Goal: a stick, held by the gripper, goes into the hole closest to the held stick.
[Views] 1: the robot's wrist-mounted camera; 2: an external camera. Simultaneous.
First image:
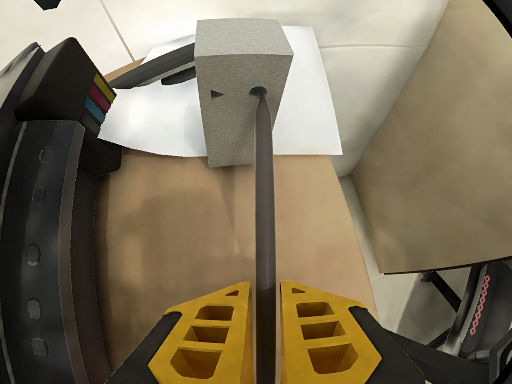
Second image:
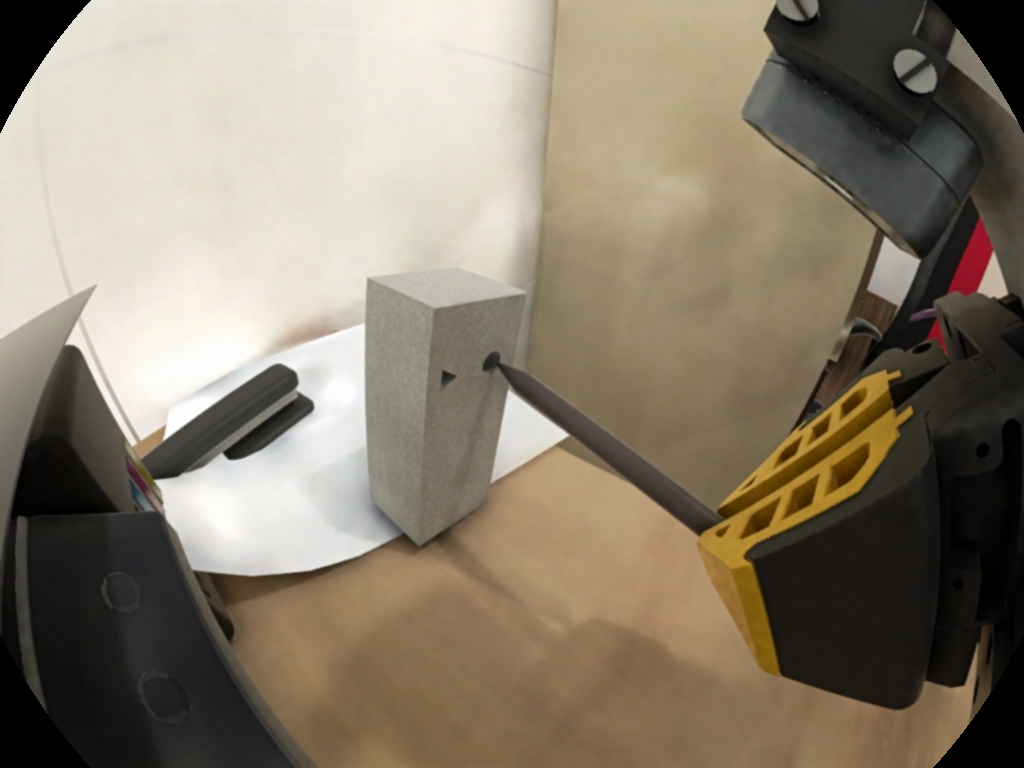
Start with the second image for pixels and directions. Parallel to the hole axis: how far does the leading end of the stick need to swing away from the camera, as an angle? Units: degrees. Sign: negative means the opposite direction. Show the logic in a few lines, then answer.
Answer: If it were straight, the stick would be seen about 57° from end-on
It's seen about 53° from end-on
Its tail end leans 57 - 53 = 4° closer to the camera, so its leading end points farther from the camera
=> -4

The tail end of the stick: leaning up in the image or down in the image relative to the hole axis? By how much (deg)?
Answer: down, 8 deg

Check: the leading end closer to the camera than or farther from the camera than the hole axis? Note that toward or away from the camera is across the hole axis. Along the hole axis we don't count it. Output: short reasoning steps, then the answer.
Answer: The second image: leading end at (496, 362), hole at (491, 363)
The first image: leading end at (262, 93), hole at (257, 92)
Let g be the gap along the axis, d the offset away from the second image's camera, and s the offset downward in the second image
s ≈ -1.1 mm
In the second image it looks 1.3 mm out along the axis: 0.83 g + 0.56 d = 1.3
In the first image it looks 2.3 mm across the axis (right is positive): 0.7 d - 0.71 s = 2.3
Solving: g = 0.1 mm, d = 2.2 mm
=> farther

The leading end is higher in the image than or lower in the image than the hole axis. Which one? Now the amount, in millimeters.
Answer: higher, 1.1 mm

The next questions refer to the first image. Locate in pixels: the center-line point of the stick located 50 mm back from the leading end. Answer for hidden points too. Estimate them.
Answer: (264, 182)

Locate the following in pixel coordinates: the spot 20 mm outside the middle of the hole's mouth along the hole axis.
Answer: (263, 121)

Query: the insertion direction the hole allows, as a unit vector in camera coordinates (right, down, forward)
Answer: [-0.14, -0.93, 0.35]

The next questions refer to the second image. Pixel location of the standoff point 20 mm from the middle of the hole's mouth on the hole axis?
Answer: (534, 386)

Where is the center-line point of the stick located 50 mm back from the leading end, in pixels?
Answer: (599, 441)

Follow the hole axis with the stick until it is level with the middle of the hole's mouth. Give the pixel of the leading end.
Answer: (495, 362)

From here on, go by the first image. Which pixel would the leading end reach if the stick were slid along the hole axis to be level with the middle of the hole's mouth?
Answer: (262, 93)

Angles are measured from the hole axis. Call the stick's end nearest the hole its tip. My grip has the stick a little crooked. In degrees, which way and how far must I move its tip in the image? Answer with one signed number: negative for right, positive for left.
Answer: 8°

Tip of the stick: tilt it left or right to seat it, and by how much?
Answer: Left by 8°
